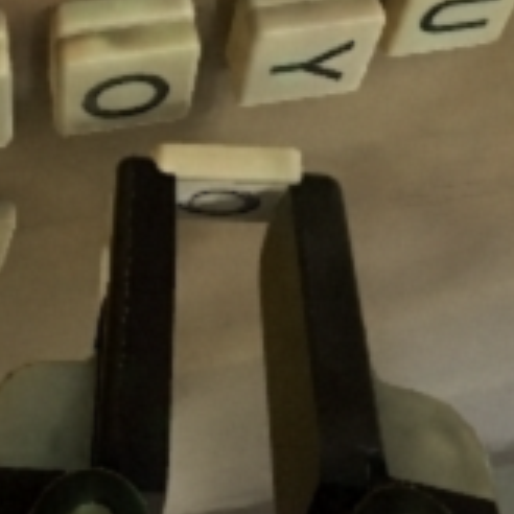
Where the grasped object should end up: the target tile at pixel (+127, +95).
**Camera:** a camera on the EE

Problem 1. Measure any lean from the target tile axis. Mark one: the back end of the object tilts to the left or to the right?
left
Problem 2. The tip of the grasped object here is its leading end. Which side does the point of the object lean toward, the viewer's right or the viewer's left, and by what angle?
The viewer's right, 13°
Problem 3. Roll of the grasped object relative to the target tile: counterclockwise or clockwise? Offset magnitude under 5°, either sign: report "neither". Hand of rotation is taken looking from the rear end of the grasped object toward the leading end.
neither
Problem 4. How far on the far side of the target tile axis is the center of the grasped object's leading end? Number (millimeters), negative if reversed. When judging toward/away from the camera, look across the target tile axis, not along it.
8.0
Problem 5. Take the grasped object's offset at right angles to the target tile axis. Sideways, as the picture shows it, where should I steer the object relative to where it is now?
Further left
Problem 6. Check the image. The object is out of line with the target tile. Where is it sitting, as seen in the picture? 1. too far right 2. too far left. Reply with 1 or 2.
1
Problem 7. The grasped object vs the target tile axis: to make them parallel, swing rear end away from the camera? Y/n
no
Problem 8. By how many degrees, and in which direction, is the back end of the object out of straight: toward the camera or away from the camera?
6°, away from the camera
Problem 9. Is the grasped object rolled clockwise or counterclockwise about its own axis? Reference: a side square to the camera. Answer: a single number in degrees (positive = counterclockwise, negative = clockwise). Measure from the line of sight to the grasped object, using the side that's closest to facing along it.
-6
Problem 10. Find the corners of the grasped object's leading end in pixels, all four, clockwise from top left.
(153, 141), (302, 147), (279, 192), (145, 187)
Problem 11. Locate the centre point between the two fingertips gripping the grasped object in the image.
(216, 207)
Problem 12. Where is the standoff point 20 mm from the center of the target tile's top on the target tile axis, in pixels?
(156, 243)
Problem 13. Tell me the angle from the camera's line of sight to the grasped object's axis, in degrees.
72°
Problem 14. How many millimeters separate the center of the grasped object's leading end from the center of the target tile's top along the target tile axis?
9.3 mm
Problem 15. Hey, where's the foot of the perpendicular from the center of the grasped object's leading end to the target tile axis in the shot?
(140, 160)
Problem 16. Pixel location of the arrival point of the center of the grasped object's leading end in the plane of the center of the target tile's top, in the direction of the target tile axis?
(204, 105)
